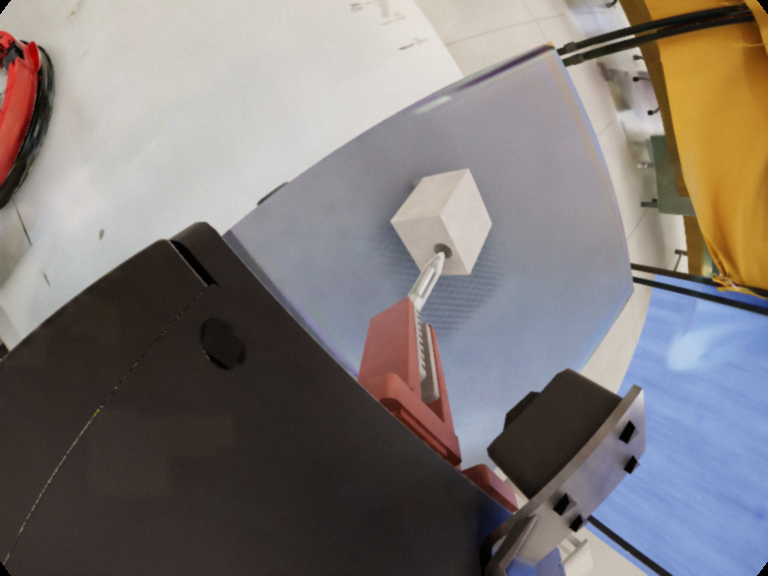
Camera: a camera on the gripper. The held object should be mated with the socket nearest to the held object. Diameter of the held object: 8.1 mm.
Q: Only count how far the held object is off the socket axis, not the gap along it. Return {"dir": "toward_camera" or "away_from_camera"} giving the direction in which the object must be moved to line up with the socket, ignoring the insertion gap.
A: {"dir": "away_from_camera"}
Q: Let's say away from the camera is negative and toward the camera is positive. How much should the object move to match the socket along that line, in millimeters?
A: -5.6 mm
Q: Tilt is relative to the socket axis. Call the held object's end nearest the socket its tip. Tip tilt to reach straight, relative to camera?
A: 6° toward the camera.
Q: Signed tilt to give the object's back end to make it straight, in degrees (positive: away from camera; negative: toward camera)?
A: +6°
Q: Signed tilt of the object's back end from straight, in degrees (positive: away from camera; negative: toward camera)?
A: -6°
